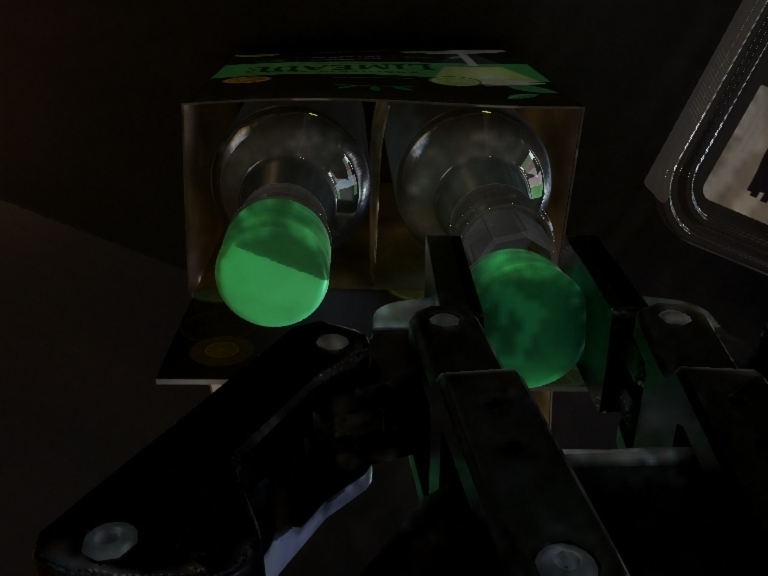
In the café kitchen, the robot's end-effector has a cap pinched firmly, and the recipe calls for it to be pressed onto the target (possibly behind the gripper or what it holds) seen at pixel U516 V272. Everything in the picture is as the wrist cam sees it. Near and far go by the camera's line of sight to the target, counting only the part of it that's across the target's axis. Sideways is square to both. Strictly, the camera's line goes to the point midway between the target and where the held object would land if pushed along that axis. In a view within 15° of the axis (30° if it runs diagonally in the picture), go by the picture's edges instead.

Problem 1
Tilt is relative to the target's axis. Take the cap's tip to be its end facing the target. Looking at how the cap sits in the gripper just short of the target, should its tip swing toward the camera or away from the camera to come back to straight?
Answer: Its tip should swing 10° toward the camera.

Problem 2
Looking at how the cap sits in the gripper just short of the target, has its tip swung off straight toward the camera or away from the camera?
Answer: Its tip has swung 10° away from the camera.

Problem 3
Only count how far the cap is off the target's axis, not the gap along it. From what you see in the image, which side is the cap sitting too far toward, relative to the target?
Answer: The left

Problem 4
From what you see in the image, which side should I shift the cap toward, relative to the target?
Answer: The right

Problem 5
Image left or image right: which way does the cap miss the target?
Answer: Image left

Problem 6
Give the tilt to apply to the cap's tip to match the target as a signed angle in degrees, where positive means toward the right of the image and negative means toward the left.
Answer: +5°

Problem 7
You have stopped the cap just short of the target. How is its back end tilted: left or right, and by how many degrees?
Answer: Right, 5°

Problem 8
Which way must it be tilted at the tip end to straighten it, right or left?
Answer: right

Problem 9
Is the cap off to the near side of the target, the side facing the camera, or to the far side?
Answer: far

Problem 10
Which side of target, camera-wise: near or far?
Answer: Far.
